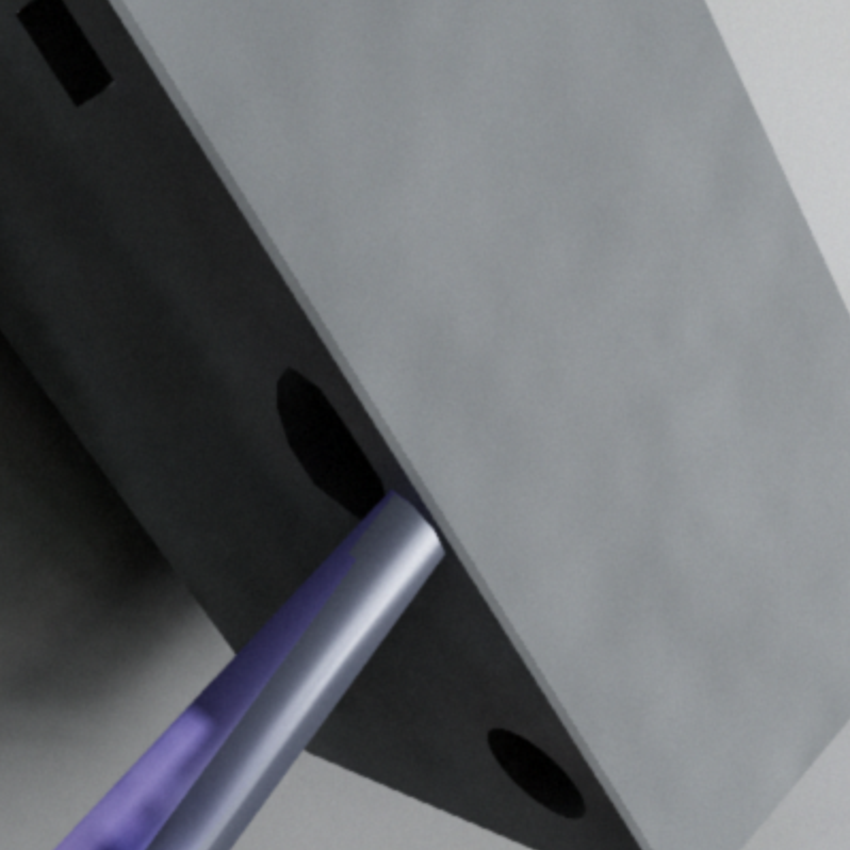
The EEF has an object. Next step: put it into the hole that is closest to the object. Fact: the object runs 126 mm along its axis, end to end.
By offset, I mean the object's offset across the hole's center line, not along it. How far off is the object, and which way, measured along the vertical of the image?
7.0 mm toward the bottom
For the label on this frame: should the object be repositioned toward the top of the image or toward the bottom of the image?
Top
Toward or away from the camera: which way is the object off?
Toward the camera
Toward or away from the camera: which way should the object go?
Away from the camera
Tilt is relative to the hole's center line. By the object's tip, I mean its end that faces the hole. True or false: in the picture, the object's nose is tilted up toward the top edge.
True
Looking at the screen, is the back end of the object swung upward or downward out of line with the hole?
downward
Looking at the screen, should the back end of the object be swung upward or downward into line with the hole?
upward
